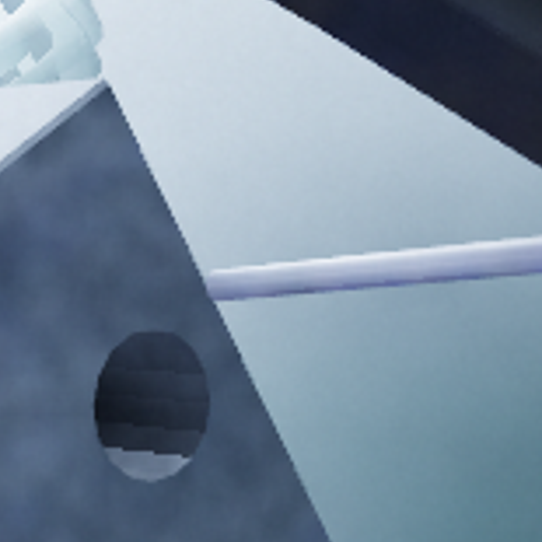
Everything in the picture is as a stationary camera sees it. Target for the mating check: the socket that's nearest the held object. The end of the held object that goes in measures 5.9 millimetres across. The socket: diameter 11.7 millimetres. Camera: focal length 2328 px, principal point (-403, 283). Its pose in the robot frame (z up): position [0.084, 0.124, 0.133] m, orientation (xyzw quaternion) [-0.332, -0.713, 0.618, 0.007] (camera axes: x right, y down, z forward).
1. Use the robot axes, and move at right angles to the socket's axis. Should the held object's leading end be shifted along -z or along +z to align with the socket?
-z
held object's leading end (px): (214, 286)
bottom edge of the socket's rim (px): (148, 481)
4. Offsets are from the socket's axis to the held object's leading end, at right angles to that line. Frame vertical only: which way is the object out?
Toward the top
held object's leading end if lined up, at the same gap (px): (232, 411)
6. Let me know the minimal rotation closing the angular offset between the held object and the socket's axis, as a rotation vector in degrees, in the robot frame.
[-5, 0, 1]
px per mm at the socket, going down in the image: 12.9
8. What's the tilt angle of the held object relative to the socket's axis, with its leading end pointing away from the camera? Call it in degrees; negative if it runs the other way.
3
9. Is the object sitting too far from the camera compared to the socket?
No
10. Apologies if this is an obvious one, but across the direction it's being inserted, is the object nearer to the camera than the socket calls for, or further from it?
nearer
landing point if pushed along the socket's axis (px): (135, 284)
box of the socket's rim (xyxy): [93, 327, 210, 481]
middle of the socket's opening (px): (152, 404)
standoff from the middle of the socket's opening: 8.5 mm
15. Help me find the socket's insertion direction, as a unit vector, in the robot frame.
[0.00, -1.00, 0.00]
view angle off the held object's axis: 41°
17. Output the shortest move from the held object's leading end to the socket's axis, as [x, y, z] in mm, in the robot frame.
[2.6, 0.0, -9.1]
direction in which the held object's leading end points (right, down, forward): [-0.43, 0.06, 0.90]
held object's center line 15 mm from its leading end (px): (362, 273)
